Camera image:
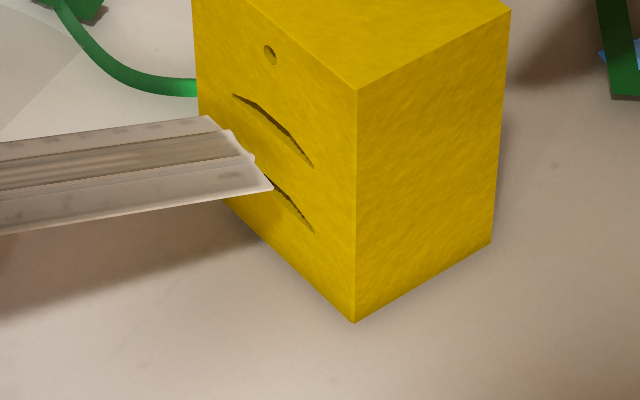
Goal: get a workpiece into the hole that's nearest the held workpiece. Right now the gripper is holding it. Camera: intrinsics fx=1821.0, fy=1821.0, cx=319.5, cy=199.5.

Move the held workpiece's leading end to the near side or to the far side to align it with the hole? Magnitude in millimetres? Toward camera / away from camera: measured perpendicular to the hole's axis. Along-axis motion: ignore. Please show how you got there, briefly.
Leading end at (240, 148), hole at (272, 124)
Gap along the axis ≈ 7.5 mm
Pushed straight in, it lands at (265, 135)
Its miss has a component of 11.3 px to the far side
Scale that way ≈ 1.73 px/mm
Offset = 11.3 / 1.73 = 6.5 mm
So: Near side, 6.5 mm
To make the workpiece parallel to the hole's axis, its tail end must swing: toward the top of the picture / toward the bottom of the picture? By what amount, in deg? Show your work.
Leading end at (240, 148)
50 mm back along its center line: (63, 174)
If it were straight, that would be at (69, 237)
The difference has a component of 58.2 px toward the top of the picture
At about 4.29 px/mm, that's 58.2 / 4.29 = 13.6 mm
Its tail end leans asin(13.6 / 50) = 16° that way, so its leading end points toward the bottom of the picture
So: Down, 16°
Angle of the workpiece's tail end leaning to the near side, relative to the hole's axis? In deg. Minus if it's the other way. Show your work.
If it were straight, the workpiece would be seen about 66° from end-on
It's seen about 56° from end-on
Its tail end leans 66 - 56 = 10° to the near side, so its leading end points to the far side
So: 10
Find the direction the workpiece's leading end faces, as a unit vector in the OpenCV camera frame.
[0.79, -0.14, 0.59]
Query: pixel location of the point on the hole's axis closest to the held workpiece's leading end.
(247, 137)
